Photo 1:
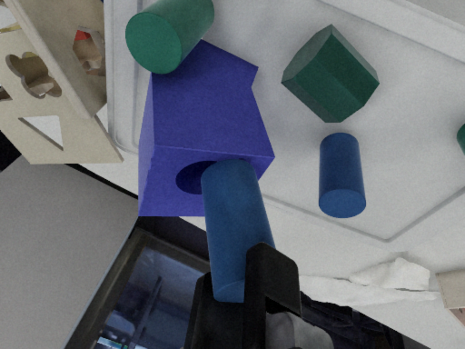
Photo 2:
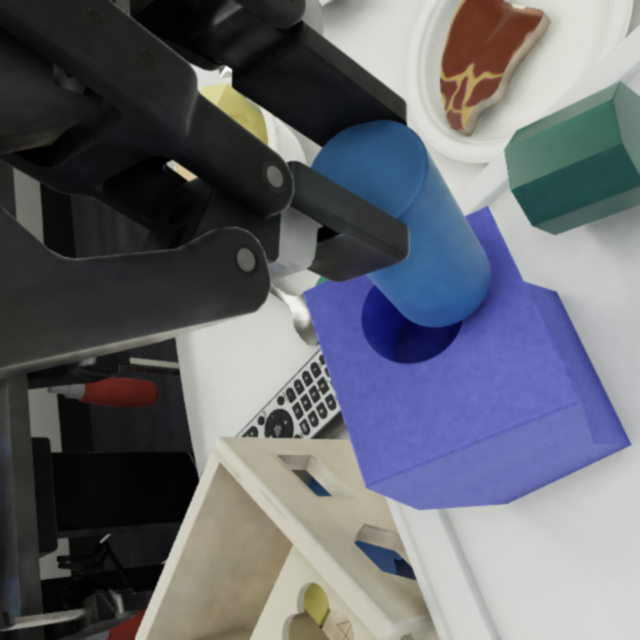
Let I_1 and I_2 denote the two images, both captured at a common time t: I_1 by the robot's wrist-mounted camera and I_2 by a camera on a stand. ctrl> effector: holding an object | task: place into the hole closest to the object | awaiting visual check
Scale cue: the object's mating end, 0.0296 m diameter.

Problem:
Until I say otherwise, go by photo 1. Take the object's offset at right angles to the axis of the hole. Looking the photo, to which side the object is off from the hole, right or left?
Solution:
Right
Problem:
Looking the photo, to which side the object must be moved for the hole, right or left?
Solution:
Left
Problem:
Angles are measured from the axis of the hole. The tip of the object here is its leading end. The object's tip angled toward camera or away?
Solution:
away
